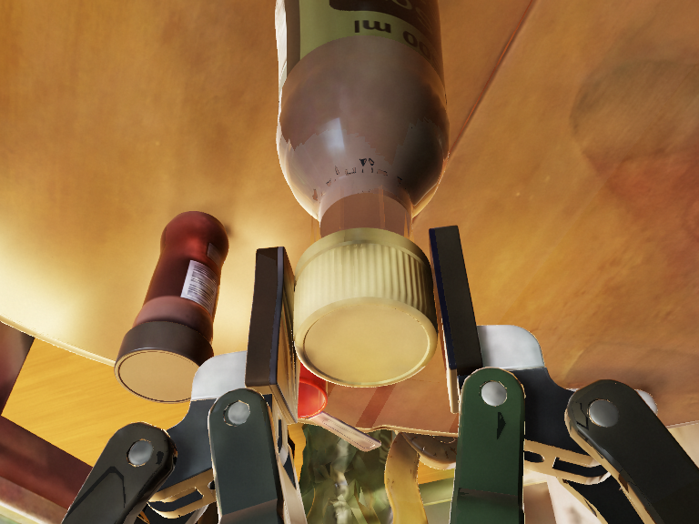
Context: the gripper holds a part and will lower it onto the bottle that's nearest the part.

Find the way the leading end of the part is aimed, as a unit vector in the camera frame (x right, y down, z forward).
[0.00, -0.70, 0.72]
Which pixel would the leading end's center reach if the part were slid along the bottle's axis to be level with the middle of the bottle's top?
(362, 258)
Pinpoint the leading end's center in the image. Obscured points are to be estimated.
(363, 279)
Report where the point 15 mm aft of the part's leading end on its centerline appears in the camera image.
(364, 327)
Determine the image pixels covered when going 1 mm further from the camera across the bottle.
2.8
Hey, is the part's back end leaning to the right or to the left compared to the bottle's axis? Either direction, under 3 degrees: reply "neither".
neither
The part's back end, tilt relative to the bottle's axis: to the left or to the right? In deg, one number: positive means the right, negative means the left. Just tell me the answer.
0
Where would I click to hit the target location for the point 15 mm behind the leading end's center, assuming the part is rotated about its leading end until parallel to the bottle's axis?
(364, 327)
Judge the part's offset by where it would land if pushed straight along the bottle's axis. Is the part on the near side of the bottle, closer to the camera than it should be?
Yes
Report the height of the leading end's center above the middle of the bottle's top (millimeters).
7.5
